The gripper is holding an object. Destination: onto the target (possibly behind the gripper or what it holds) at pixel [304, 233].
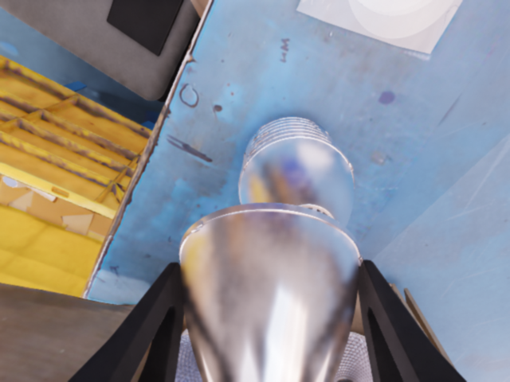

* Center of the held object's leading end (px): (268, 263)
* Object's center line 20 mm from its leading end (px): (267, 313)
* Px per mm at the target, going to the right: 2.1
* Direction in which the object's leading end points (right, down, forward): [0.05, -0.69, 0.72]
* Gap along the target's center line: 20.8 mm
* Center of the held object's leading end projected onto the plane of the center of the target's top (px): (267, 232)

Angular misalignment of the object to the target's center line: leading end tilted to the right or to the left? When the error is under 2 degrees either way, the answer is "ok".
Right

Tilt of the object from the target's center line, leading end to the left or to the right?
Right

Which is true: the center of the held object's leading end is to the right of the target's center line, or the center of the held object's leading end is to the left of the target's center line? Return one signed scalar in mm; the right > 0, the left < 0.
-17.0

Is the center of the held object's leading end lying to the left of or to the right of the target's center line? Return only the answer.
Left

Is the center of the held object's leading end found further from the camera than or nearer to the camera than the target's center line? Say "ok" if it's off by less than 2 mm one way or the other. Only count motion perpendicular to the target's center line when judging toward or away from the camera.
Nearer

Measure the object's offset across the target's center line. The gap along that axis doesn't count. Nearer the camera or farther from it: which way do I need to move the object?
Farther from it.

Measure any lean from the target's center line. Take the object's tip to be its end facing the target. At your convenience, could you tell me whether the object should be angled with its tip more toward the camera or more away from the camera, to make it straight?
Away

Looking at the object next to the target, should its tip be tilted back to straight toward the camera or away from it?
Its tip should be tilted back away from the camera.
